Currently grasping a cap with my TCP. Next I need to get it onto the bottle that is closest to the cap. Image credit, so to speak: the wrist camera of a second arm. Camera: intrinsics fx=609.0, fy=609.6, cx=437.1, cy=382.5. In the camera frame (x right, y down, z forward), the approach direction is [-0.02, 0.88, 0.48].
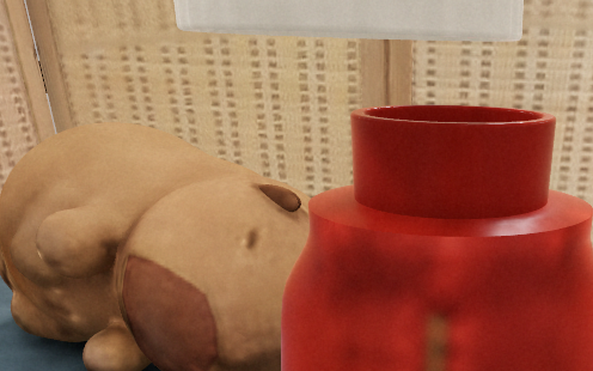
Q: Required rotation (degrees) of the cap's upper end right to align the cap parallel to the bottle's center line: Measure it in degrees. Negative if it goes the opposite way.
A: -0.2
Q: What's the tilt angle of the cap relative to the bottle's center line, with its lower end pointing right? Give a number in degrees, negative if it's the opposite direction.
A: -0.2
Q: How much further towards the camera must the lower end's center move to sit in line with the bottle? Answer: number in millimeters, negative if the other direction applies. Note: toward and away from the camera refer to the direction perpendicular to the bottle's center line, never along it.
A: -14.8
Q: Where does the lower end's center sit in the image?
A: (355, 36)
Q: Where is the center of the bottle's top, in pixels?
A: (452, 112)
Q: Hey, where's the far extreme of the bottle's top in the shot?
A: (447, 104)
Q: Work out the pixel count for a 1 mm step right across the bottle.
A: 6.8
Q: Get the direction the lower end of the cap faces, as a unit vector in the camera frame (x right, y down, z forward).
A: [-0.03, 0.88, 0.48]
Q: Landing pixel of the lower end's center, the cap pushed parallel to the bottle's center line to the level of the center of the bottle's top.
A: (358, 121)
